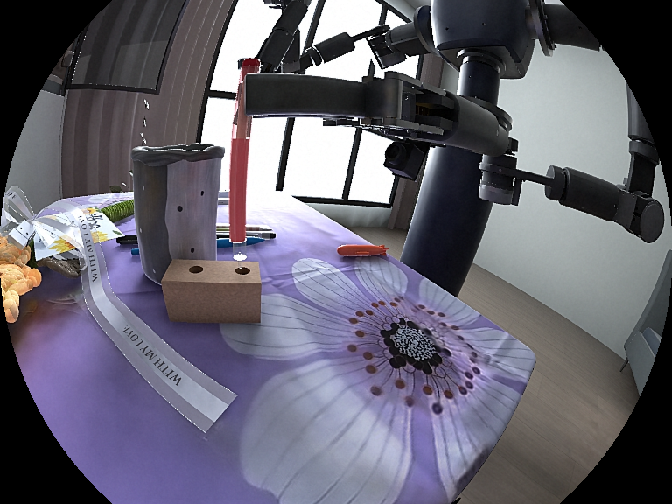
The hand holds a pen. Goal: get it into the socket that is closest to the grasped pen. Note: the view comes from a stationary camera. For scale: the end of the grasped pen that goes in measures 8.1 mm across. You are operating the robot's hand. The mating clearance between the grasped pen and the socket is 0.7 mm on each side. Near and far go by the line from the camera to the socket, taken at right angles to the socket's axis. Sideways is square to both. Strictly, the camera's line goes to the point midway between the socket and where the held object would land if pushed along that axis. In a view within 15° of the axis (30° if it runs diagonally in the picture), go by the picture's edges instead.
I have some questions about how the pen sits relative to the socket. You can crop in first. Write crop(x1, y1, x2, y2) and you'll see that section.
crop(180, 200, 280, 300)
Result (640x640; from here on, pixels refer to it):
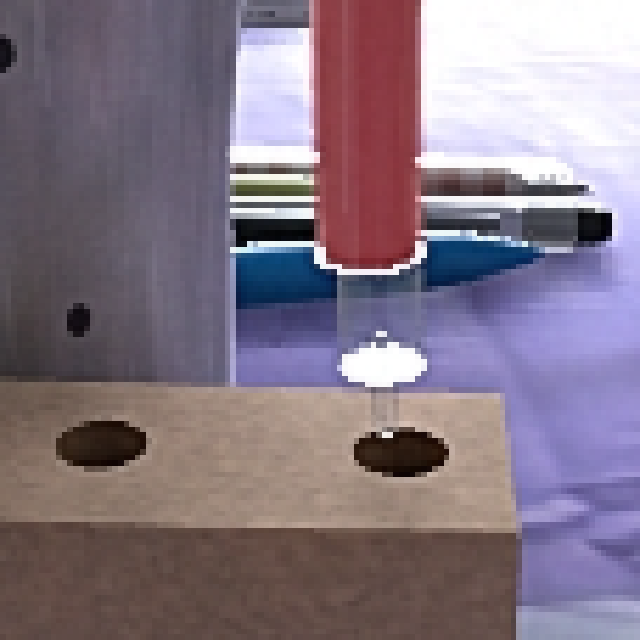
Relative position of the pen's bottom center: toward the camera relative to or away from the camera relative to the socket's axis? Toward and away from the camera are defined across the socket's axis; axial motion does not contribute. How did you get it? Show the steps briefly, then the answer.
Bottom at [386, 433], socket at [400, 451]
Gap along the axis ≈ 0.1 mm
Pushed straight in, it lands at [386, 434]
Its miss has a component of 16.6 px away from the camera
Scale that way ≈ 5.05 px/mm
Offset = 16.6 / 5.05 = 3.3 mm
So: Away
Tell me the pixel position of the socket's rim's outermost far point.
[400, 427]
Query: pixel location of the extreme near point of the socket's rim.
[400, 477]
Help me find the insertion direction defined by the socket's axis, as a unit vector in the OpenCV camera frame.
[-0.19, 0.91, 0.38]
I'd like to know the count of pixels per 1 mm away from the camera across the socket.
5.1
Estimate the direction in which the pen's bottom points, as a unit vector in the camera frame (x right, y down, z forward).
[-0.14, 0.90, 0.41]
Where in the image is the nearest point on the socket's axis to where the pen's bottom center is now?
[400, 450]
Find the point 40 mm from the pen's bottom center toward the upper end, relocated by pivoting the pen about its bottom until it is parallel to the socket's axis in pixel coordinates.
[404, 30]
